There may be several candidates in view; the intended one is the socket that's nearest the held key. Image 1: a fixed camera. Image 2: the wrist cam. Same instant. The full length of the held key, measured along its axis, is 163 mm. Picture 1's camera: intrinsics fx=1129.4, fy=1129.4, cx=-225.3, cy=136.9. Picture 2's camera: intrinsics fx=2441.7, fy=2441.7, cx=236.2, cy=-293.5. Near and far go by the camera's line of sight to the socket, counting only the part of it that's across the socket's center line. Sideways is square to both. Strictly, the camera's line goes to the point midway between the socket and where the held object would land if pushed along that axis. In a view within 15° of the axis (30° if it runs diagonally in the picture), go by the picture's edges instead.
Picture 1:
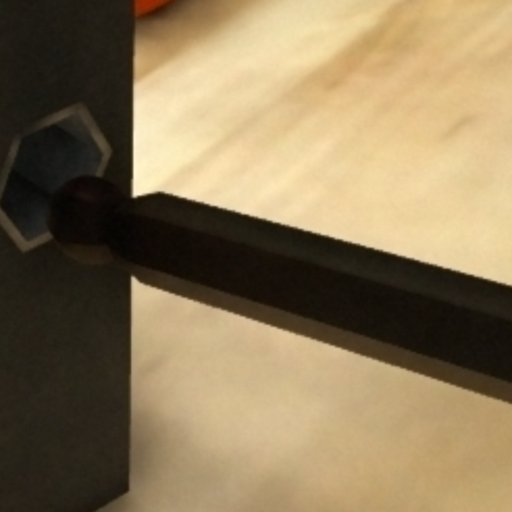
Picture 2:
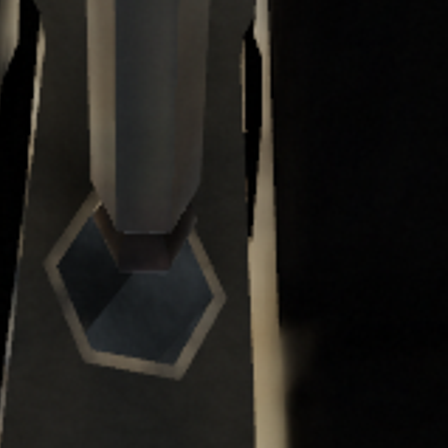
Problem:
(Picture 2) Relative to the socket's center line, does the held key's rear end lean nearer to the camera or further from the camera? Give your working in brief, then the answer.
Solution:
Leading end at [144, 239]
30 mm back along its center line: [150, 68]
If it were straight, that would be at [279, 70]
The difference has a component of 66.5 px nearer to the camera
At about 10.08 px/mm, that's 66.5 / 10.08 = 6.6 mm
Its rear end leans asin(6.6 / 30) = 13° that way, so its leading end points further from the camera
=> Nearer
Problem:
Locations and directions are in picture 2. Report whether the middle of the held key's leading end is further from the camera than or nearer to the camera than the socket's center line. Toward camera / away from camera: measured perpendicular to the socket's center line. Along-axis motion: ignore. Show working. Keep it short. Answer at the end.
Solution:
Picture 2: leading end at [144, 239], socket at [135, 282]
Picture 1: leading end at [58, 210], socket at [51, 178]
Let g be the gap along the axis, d the offset away from picture 2's camera, and s the offset to the right in picture 2
s ≈ -1.7 mm
In picture 2 it looks 3.3 mm out along the axis: 0.55 g + 0.84 d + 0.01 s = 3.3
In picture 1 it looks 2.6 mm out along the axis: 0.77 g + 0.18 d - 0.62 s = 2.6
Solving: g = 1.3 mm, d = 3.1 mm
=> Further
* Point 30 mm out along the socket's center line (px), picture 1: [268, 325]
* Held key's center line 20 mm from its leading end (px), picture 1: [234, 264]
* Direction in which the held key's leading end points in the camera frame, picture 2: [-0.04, 0.62, 0.79]
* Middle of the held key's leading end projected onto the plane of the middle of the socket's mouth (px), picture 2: [139, 245]
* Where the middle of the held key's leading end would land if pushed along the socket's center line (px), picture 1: [51, 205]
